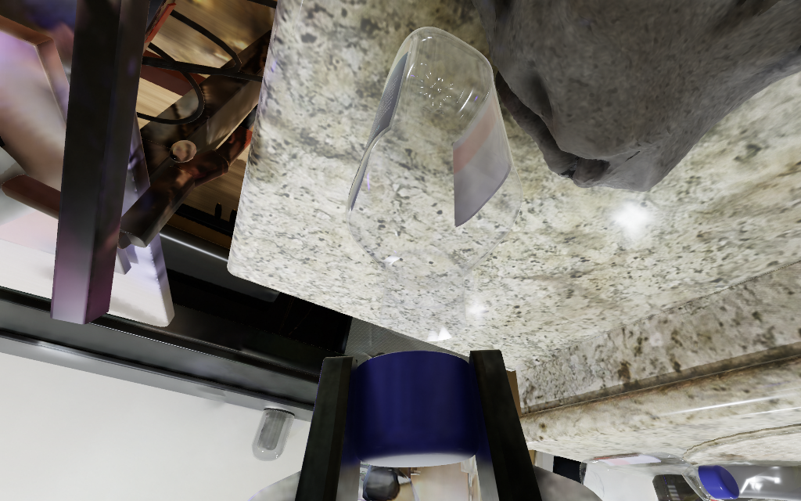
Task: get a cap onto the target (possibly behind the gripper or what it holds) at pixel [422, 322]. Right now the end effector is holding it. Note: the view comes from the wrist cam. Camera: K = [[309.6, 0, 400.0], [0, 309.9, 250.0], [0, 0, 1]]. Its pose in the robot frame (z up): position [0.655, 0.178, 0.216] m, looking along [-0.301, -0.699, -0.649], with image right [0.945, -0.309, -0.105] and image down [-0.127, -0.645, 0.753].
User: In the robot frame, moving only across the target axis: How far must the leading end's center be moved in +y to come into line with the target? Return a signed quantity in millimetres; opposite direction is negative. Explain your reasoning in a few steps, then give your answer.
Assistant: Move right ≈ 1.7 mm, along [0.95, -0.30, 0.00]
Move away from the camera ≈ -2.6 mm, along [-0.30, -0.95, 0.00]
y: 1.7 × -0.3 + -2.6 × -0.95 = 2.0 mm
Answer: 2.0
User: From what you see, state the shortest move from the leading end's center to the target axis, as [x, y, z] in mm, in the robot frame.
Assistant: [2.4, 2.0, 0.0]
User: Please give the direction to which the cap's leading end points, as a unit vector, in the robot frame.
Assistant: [-0.13, 0.05, -0.99]
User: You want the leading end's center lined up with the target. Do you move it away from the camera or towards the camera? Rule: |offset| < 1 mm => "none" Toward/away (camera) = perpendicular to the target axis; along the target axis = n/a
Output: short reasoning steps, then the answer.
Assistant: Leading end at [412, 372], target at [422, 322]
Gap along the axis ≈ 13.8 mm
Pushed straight on, it lands at [416, 326]
Its miss has a component of 4.2 px away from the camera
Scale that way ≈ 1.59 px/mm
Offset = 4.2 / 1.59 = 2.6 mm
Answer: towards
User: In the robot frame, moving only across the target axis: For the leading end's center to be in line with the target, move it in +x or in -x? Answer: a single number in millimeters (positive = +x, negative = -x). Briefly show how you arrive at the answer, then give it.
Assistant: Move right ≈ 1.7 mm, along [0.95, -0.30, 0.00]
Move away from the camera ≈ -2.6 mm, along [-0.30, -0.95, 0.00]
x: 1.7 × 0.95 + -2.6 × -0.3 = 2.4 mm
Answer: 2.4
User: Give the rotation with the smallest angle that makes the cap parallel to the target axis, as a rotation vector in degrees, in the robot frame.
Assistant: [-3, -7, 0]
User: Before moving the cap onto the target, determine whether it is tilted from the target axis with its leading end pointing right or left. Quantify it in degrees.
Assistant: left, 8°
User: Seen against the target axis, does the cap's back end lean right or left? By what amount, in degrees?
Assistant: right, 8°
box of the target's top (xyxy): [379, 299, 465, 341]
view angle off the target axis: 62°
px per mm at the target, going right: 3.4
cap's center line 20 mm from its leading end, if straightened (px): [405, 460]
